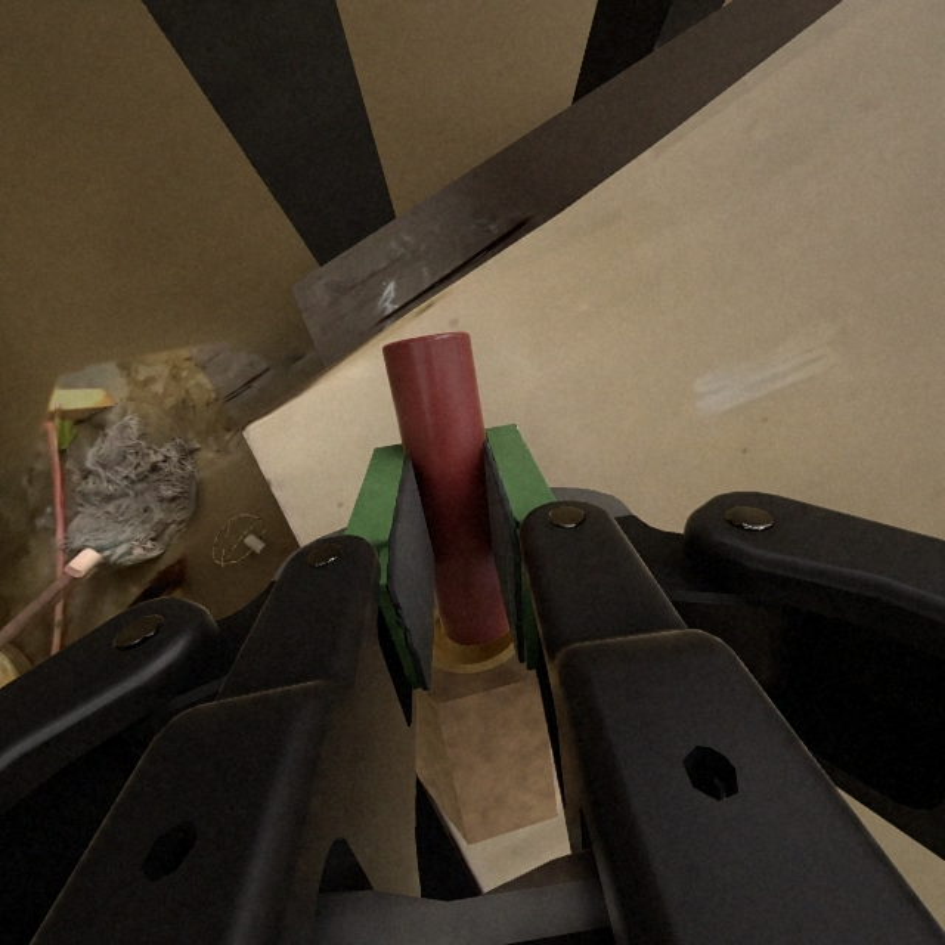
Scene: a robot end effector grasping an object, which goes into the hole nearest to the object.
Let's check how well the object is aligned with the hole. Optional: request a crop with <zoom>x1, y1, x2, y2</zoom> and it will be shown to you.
<zoom>270, 340, 650, 720</zoom>
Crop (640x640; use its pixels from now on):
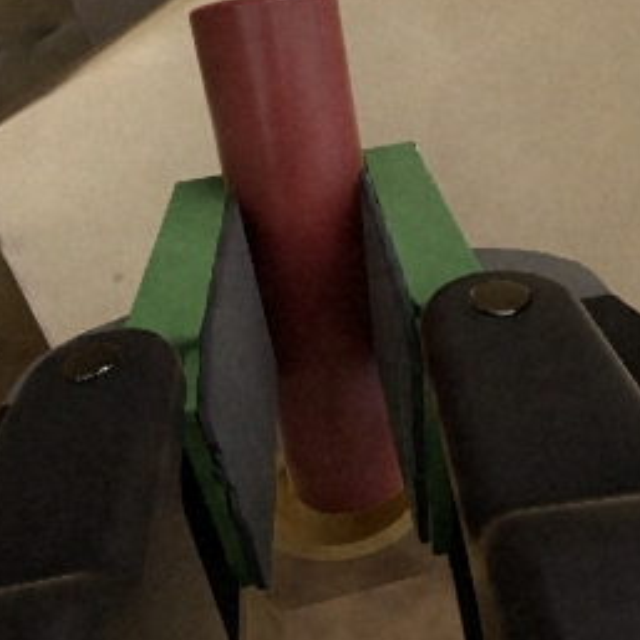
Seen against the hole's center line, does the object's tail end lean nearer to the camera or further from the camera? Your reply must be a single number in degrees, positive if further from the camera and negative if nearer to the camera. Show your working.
Leading end at [350, 475]
50 mm back along its center line: [286, 132]
If it were straight, that would be at [290, 135]
The difference has a component of 3.9 px further from the camera
At about 1.53 px/mm, that's 3.9 / 1.53 = 2.5 mm
Its tail end leans asin(2.5 / 50) = 3° that way, so its leading end points nearer to the camera
So: 3
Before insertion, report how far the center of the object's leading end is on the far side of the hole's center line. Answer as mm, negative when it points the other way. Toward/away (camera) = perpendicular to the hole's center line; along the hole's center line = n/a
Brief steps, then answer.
Leading end at [350, 475], hole at [341, 487]
Gap along the axis ≈ 2.0 mm
Pushed straight in, it lands at [352, 486]
Its miss has a component of 1.3 px nearer to the camera
Scale that way ≈ 4.73 px/mm
Offset = 1.3 / 4.73 = 0.3 mm
So: -0.3
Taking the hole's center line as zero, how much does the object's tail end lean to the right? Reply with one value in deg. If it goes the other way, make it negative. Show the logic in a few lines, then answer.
Leading end at [350, 475]
50 mm back along its center line: [286, 132]
If it were straight, that would be at [290, 135]
The difference has a component of 3.2 px to the left
At about 8.25 px/mm, that's 3.2 / 8.25 = 0.4 mm
Its tail end leans asin(0.4 / 50) = 0° that way
So: 0
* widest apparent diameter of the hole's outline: 152 px
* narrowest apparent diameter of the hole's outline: 103 px
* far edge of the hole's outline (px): [333, 441]
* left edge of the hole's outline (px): [266, 502]
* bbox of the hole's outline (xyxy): [266, 439, 416, 545]
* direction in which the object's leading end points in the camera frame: [0.16, 0.95, 0.27]
